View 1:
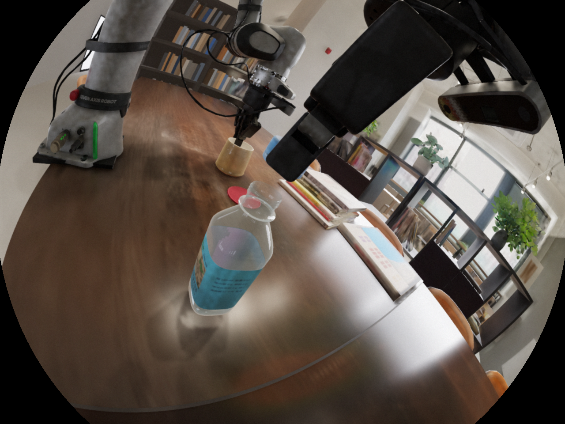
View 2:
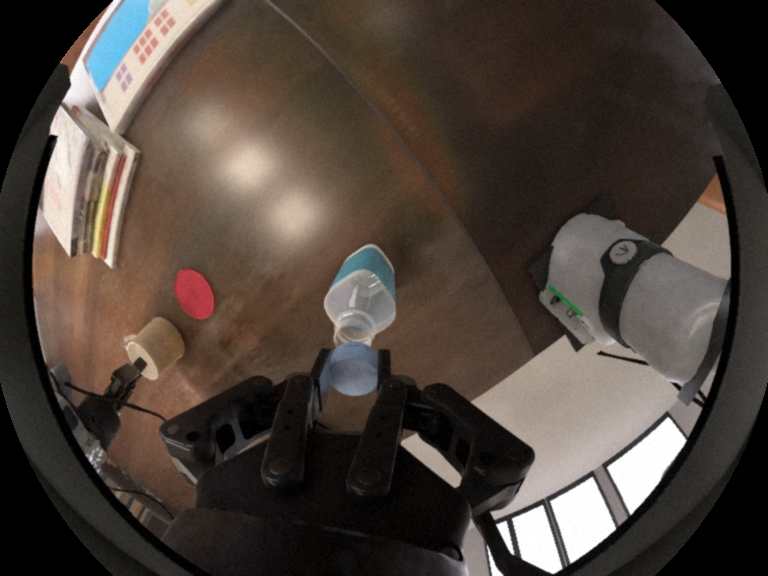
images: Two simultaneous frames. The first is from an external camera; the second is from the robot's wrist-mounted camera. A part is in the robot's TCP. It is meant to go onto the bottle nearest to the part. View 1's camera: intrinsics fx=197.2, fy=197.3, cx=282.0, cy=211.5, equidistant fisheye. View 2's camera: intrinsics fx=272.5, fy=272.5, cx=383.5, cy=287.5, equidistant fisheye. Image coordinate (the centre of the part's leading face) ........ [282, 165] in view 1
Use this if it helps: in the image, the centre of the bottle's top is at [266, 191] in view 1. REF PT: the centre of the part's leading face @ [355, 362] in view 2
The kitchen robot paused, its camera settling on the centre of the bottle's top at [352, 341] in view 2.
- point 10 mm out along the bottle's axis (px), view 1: [273, 180]
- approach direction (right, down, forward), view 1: [-0.49, 0.76, 0.44]
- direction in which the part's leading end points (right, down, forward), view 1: [-0.51, 0.72, 0.46]
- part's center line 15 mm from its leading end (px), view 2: [353, 377]
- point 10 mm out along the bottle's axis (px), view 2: [350, 349]
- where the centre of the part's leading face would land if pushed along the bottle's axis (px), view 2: [359, 340]
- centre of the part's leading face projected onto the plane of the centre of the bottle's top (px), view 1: [265, 193]

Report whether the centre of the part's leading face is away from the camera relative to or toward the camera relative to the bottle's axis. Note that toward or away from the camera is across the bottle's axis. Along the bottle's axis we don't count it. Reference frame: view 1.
toward

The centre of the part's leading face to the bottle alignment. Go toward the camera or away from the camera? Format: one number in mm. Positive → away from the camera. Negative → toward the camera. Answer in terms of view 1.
4.8

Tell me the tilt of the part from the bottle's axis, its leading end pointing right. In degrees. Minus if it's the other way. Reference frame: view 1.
-2

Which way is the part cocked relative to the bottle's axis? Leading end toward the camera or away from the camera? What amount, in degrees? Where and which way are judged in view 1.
away, 2°

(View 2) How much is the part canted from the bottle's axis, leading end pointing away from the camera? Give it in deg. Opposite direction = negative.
2

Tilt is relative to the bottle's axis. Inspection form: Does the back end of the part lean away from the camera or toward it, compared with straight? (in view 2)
The back end leans 2° toward the camera.
